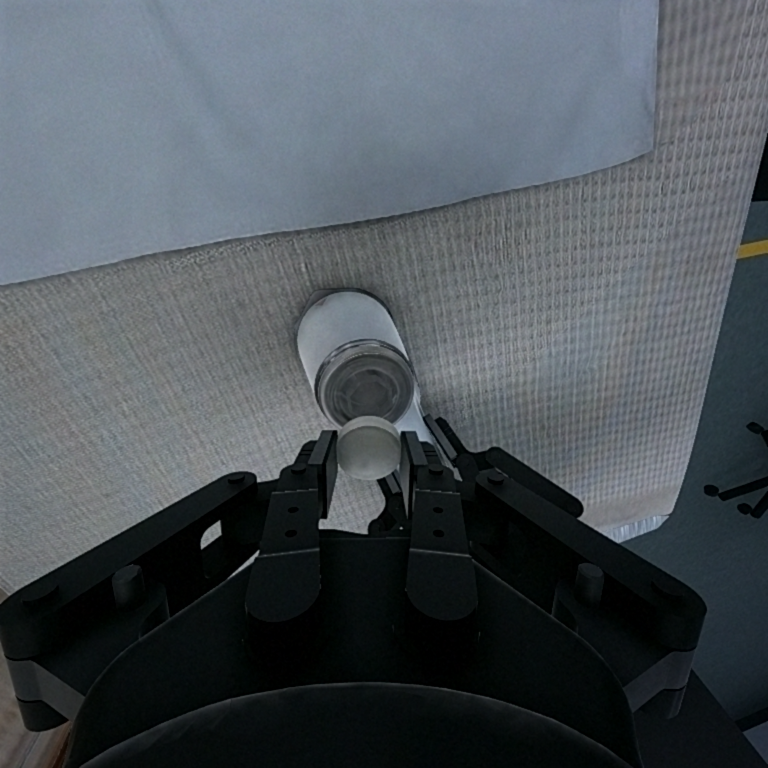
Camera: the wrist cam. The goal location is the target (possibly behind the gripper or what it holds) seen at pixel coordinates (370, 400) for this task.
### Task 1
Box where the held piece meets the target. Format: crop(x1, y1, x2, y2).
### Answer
crop(290, 340, 440, 490)
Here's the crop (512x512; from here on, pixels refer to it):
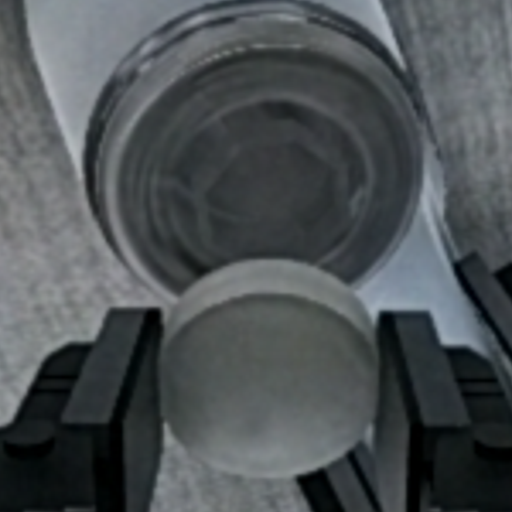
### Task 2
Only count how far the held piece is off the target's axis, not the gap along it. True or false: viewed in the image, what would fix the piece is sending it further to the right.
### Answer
True
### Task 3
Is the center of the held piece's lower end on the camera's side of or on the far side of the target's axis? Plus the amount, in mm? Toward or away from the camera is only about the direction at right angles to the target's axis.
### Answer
9.5 mm to the far side
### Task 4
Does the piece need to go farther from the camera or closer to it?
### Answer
Closer to the camera, by 9.5 mm.
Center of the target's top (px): [274, 206]
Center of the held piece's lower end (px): [269, 354]
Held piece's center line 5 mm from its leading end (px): [269, 375]
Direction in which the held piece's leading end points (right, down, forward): [-0.03, -0.42, 0.91]
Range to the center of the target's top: 17.9 cm
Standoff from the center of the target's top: 22.5 mm
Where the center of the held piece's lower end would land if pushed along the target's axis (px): [245, 272]
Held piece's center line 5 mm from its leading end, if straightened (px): [275, 374]
